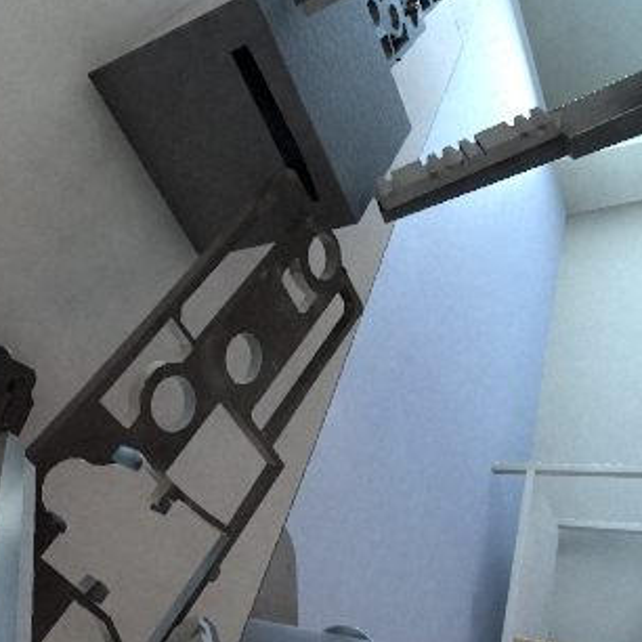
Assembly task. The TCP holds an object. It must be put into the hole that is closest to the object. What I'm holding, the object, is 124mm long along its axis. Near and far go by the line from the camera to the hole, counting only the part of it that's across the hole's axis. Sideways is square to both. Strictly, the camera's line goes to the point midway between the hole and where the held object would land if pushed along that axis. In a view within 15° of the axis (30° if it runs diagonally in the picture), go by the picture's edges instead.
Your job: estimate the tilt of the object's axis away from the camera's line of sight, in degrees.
51

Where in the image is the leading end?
(329, 236)

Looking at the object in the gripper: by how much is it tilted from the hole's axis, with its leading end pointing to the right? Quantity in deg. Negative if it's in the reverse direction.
4

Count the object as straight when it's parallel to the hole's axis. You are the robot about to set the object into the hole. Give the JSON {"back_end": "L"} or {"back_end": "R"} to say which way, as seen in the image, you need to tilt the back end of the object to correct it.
{"back_end": "R"}

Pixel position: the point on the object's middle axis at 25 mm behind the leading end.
(270, 313)

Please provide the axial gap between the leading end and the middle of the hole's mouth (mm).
20.4

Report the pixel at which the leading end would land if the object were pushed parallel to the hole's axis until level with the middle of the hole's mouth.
(358, 188)

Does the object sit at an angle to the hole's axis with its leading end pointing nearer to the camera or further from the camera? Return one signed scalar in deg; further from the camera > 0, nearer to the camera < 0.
-11

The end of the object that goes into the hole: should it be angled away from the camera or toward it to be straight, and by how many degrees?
Away from the camera, 11°
